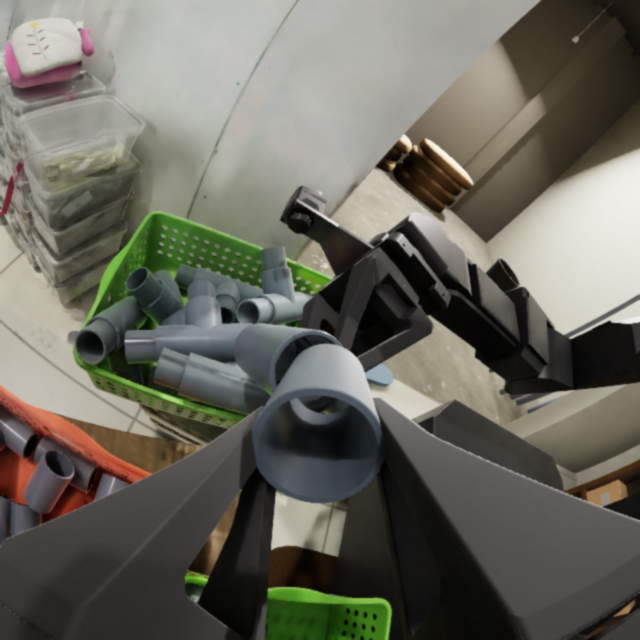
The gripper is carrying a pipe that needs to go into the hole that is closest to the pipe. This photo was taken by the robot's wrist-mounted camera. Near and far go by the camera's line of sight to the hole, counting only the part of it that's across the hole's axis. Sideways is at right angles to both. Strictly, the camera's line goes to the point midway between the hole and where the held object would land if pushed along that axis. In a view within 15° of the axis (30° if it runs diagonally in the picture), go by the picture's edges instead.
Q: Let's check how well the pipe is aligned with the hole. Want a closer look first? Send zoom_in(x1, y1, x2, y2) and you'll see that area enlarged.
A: zoom_in(140, 200, 490, 550)
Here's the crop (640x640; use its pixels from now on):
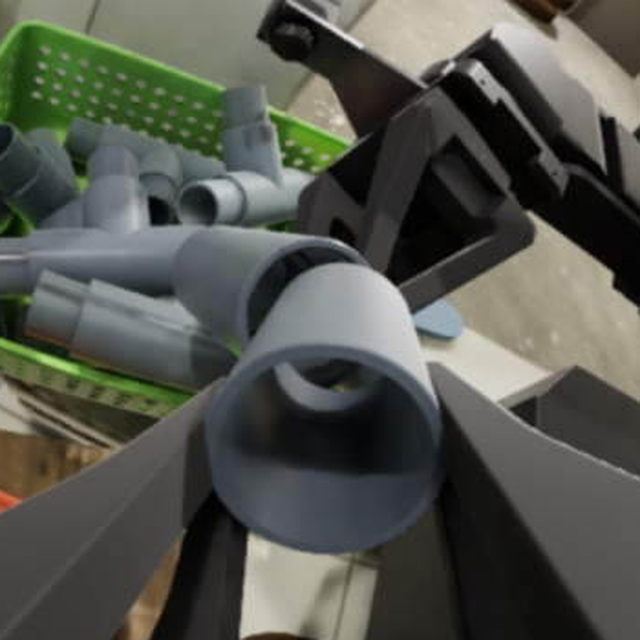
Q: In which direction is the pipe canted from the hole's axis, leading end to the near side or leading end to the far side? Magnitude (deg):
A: Far side, 23.7°
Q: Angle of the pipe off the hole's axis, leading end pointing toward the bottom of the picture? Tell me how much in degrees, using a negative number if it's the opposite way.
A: -15.5
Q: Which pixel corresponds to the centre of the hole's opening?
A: (314, 317)
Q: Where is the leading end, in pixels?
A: (340, 332)
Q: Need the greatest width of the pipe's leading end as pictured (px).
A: 142 px
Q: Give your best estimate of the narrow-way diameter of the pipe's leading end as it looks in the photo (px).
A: 135 px
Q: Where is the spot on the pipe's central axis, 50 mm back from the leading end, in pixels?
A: (327, 437)
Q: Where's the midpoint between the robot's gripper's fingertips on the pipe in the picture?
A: (332, 403)
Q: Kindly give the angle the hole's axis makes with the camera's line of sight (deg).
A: 25.5°
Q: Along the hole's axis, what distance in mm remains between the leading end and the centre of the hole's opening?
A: 14.9 mm
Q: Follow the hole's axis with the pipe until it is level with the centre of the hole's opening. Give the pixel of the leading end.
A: (313, 320)
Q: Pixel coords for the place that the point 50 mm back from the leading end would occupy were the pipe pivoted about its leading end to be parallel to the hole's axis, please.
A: (494, 398)
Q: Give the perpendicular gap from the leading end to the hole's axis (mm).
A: 0.9 mm
